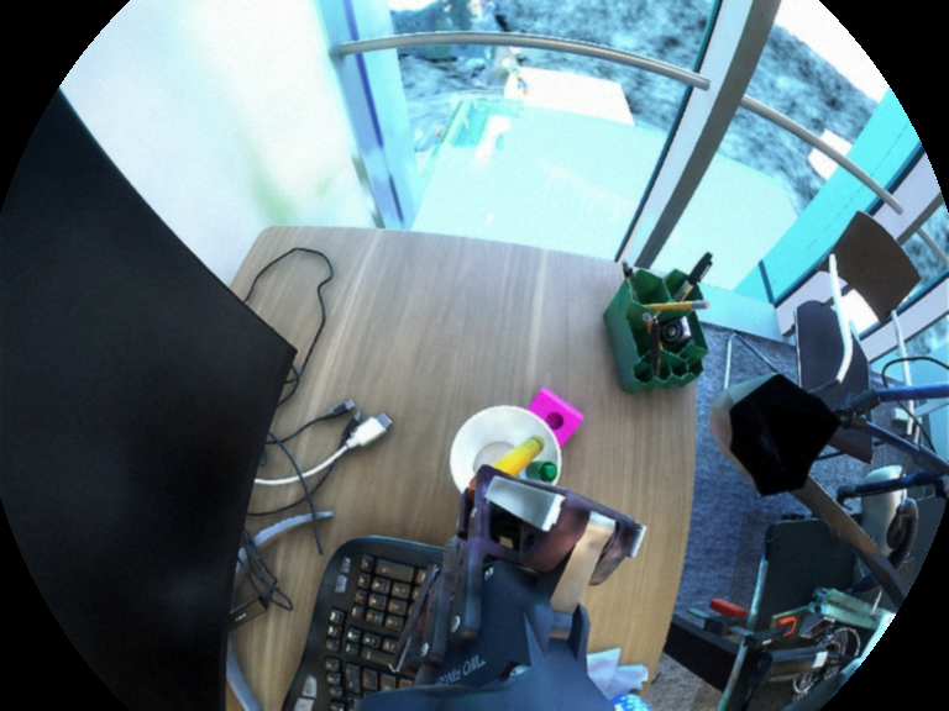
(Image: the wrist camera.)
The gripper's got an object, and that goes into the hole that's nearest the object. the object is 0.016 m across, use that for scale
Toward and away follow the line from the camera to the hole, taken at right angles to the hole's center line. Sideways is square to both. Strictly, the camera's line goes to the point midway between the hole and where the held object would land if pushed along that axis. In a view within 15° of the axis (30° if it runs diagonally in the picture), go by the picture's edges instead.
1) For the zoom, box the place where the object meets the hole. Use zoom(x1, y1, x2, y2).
zoom(490, 360, 620, 490)
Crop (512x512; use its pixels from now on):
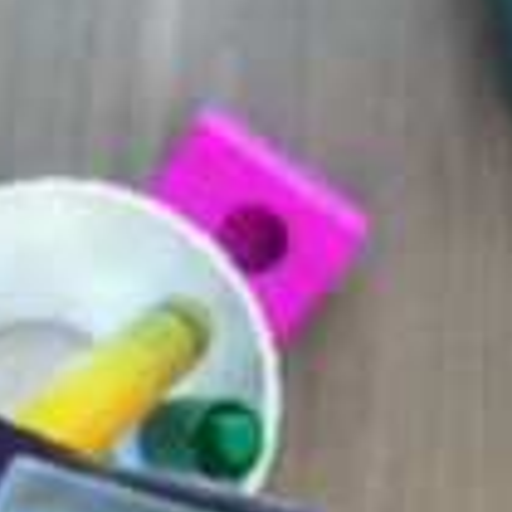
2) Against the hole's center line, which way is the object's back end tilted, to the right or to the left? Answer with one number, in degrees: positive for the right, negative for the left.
-5.7
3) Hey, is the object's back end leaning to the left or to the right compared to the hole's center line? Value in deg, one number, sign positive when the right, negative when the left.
-5.7
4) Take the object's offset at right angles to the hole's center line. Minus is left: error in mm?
-3.6 mm
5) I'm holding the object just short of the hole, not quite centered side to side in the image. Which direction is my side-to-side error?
Leftward.
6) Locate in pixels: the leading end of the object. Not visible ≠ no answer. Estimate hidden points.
[176, 330]
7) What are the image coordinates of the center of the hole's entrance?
[251, 239]
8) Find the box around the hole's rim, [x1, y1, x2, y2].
[215, 204, 287, 274]
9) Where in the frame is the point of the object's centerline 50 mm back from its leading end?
[95, 399]
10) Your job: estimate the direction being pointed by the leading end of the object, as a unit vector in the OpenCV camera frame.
[0.44, 0.00, 0.90]
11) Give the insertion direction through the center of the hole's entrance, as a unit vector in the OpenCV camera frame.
[0.37, -0.07, 0.93]
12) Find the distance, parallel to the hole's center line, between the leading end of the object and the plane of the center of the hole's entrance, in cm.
Unclear at this size: roughly 6.50 to 10.20 cm. A closer look would help.
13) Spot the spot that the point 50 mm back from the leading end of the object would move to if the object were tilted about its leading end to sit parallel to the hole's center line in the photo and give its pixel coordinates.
[116, 420]
